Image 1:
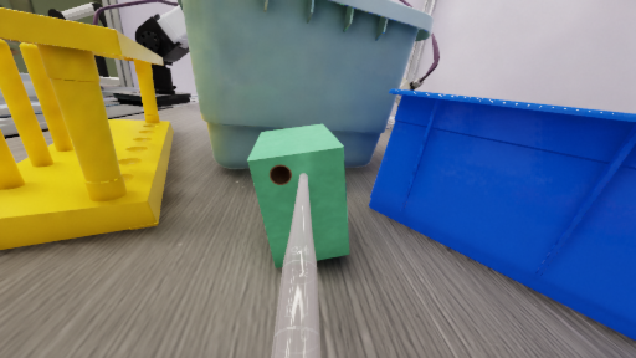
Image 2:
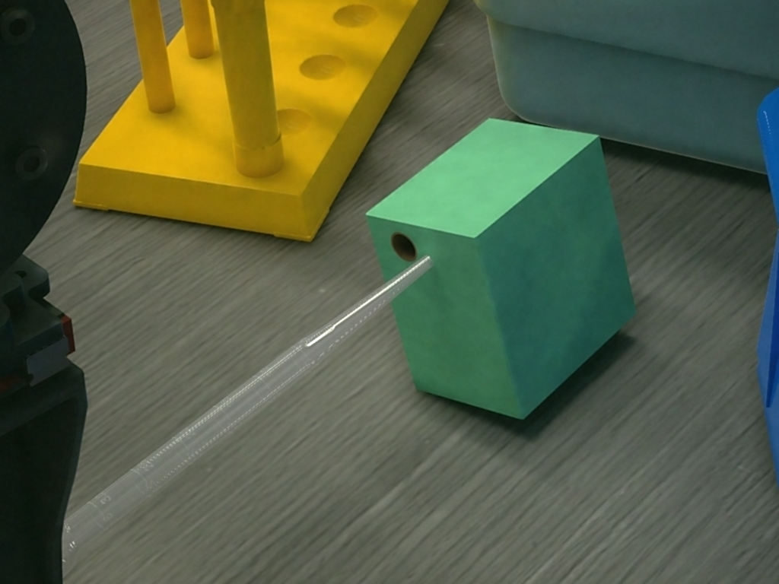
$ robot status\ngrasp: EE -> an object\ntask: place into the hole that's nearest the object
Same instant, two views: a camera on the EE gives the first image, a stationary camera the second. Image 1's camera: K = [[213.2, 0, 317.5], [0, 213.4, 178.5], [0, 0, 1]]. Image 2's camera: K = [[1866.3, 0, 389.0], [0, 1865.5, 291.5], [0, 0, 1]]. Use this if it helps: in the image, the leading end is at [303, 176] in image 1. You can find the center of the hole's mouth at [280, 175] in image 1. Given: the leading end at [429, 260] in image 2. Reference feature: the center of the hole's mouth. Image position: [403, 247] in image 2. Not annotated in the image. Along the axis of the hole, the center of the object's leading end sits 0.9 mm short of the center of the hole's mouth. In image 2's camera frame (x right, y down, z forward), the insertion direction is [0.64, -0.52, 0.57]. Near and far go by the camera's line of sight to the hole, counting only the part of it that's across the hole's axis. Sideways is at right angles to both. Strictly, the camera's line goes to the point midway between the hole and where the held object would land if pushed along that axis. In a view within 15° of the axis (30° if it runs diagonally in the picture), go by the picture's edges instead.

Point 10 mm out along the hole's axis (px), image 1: [280, 186]
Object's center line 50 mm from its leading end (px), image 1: [298, 300]
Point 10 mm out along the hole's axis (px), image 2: [378, 267]
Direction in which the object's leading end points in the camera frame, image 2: [0.70, -0.54, 0.47]
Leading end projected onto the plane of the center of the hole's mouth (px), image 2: [431, 258]
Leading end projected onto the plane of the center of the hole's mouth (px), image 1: [303, 175]
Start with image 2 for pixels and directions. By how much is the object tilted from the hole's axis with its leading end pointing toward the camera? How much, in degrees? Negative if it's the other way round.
7
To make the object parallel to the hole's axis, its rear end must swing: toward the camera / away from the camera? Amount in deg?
Toward, 7°
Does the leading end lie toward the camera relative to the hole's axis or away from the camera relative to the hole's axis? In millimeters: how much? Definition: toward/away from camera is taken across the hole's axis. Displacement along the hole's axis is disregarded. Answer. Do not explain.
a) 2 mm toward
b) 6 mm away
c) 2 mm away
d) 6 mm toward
d
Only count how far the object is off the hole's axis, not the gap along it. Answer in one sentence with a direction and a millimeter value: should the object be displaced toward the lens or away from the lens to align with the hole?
It should be displaced 6 mm away from the lens.
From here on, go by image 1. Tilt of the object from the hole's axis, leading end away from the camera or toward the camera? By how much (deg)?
Toward, 3°
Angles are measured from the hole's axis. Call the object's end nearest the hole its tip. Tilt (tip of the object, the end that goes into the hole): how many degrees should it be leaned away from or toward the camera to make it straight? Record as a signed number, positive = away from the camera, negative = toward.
3°
